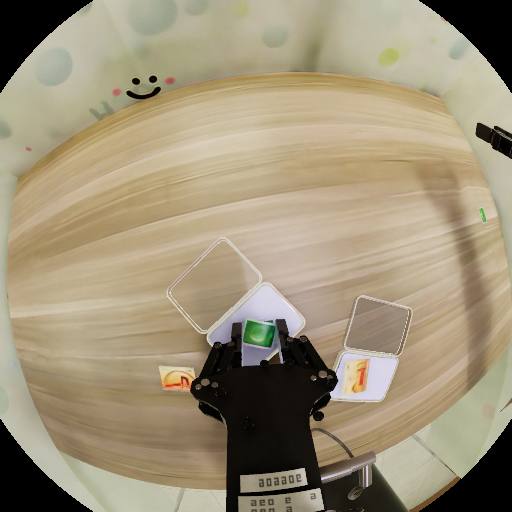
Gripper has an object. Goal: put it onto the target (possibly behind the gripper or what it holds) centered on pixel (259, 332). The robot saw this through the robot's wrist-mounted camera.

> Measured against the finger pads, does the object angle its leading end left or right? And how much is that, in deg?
Unclear from this view: somewhere between 28° left and 59° right. A closer look or another angle would help.
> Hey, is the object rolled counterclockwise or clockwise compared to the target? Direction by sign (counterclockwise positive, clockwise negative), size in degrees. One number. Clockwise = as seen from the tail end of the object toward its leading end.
-19
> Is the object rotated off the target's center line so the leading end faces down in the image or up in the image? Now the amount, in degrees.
Can't tell exactly from this view: probably between 11° up and 21° down. I'd look again from closer, or from another side.
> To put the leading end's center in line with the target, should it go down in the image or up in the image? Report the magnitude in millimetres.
Up, 0.2 mm
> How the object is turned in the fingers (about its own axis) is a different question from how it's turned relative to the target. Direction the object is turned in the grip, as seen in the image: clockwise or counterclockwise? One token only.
clockwise
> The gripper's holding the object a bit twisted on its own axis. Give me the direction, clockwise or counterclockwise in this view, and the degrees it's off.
Clockwise, 16°
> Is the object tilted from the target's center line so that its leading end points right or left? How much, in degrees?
Hard to tell from this view: somewhere between 14° left and 19° right. A closer look or another angle would help.
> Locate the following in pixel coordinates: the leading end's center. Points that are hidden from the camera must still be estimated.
(259, 334)
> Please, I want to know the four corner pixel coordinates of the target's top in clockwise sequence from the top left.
(241, 321), (274, 317), (277, 343), (244, 347)
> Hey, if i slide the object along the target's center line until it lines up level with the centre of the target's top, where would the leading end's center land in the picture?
(259, 332)
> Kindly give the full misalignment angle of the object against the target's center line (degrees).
1°
